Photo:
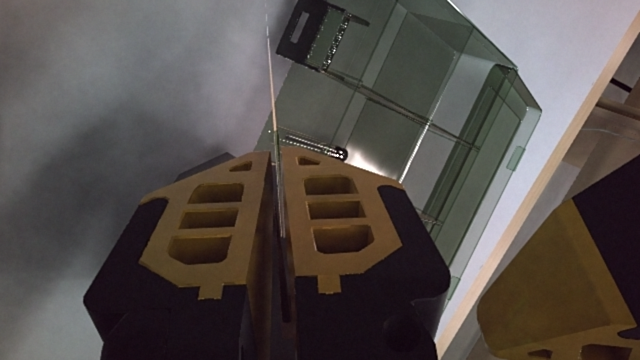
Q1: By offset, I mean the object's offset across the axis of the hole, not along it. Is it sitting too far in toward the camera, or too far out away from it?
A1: Too far out away from it
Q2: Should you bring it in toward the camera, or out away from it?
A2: In toward the camera
